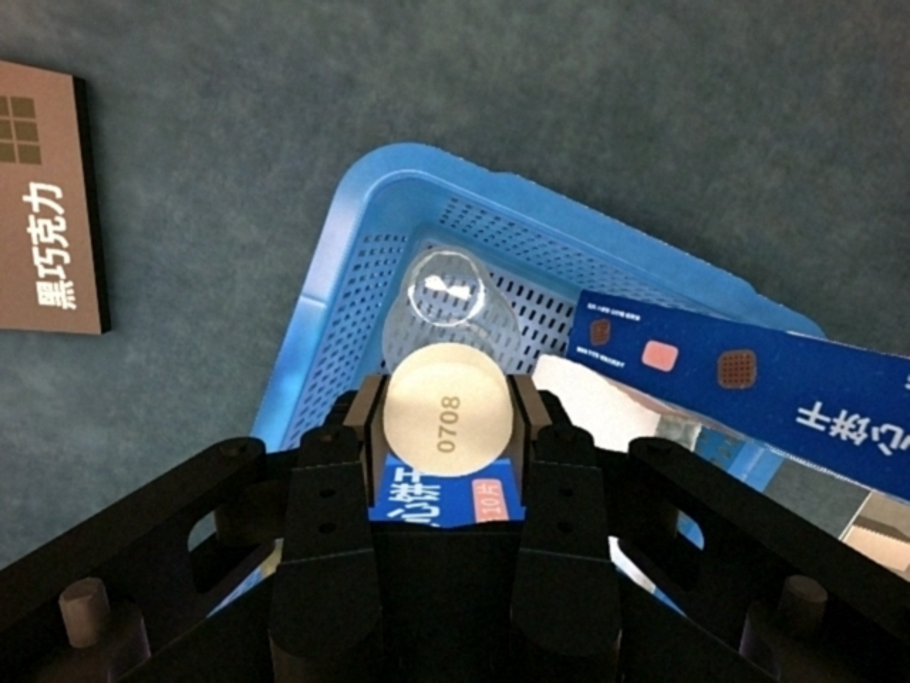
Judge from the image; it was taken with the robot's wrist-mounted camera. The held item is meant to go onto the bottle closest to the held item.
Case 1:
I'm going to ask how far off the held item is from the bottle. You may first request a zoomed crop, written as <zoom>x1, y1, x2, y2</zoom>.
<zoom>320, 250, 570, 500</zoom>
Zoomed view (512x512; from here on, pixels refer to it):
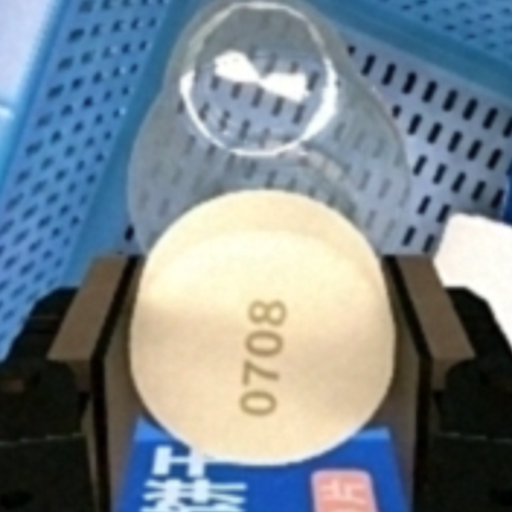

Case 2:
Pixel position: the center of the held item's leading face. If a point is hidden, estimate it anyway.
[262, 298]

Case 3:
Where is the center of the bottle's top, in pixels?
[274, 245]

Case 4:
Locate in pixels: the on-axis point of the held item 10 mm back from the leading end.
[262, 334]

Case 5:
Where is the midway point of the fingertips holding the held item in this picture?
[262, 332]

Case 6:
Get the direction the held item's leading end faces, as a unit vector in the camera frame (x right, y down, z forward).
[-0.01, -0.39, 0.92]

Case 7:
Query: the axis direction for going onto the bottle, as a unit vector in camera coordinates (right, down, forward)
[-0.02, -0.27, 0.96]

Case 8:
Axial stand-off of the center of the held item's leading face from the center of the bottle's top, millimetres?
32.4 mm

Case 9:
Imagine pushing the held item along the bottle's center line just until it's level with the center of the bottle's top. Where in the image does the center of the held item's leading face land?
[260, 230]

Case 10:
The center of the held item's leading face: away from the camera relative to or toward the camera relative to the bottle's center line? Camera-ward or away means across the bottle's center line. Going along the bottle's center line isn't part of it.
toward

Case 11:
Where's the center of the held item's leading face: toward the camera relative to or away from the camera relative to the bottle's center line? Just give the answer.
toward

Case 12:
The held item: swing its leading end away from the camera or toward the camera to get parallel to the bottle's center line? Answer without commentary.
away

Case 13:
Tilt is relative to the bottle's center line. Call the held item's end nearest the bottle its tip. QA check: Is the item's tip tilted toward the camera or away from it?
The tip is tilted 6.9° toward the camera.
